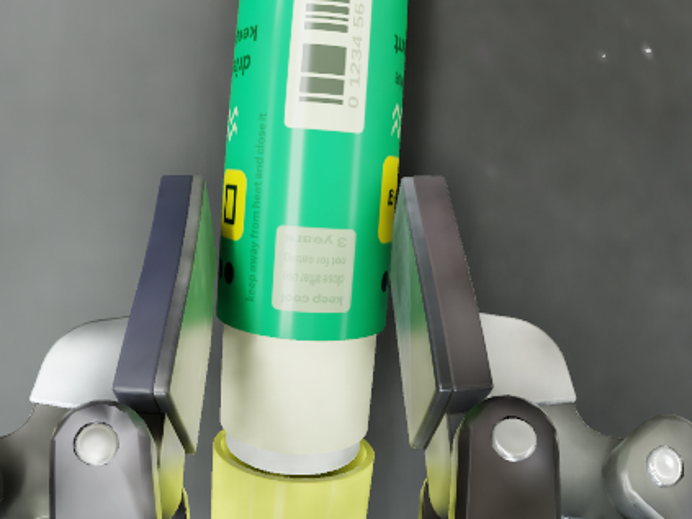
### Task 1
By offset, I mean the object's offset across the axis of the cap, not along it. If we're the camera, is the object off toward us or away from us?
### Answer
toward us

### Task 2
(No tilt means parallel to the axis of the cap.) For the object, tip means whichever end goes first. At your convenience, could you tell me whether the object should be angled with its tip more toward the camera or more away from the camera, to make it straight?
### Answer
Toward

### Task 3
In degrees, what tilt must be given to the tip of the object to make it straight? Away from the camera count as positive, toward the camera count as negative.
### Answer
-2°
